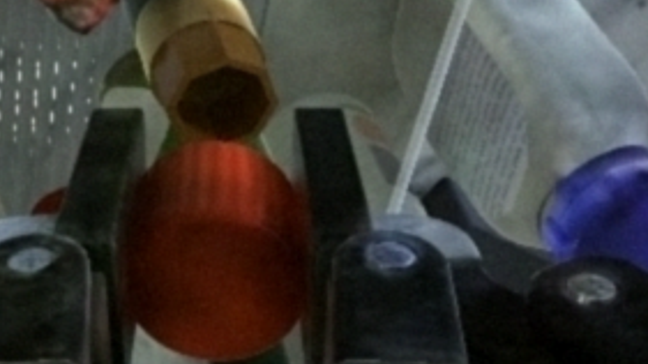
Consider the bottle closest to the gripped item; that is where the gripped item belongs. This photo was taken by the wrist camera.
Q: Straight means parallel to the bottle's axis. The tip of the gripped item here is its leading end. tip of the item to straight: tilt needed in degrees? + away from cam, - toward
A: -13°
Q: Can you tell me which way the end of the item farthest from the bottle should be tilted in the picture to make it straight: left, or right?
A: Right
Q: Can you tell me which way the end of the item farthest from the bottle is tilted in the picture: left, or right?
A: Left
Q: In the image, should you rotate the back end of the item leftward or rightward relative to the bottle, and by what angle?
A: Rightward, 9°
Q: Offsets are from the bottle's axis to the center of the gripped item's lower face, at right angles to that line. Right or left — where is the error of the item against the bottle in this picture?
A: Left
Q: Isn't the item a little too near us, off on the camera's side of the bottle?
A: Yes
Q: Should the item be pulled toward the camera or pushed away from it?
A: pushed
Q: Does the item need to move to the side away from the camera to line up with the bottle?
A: Yes
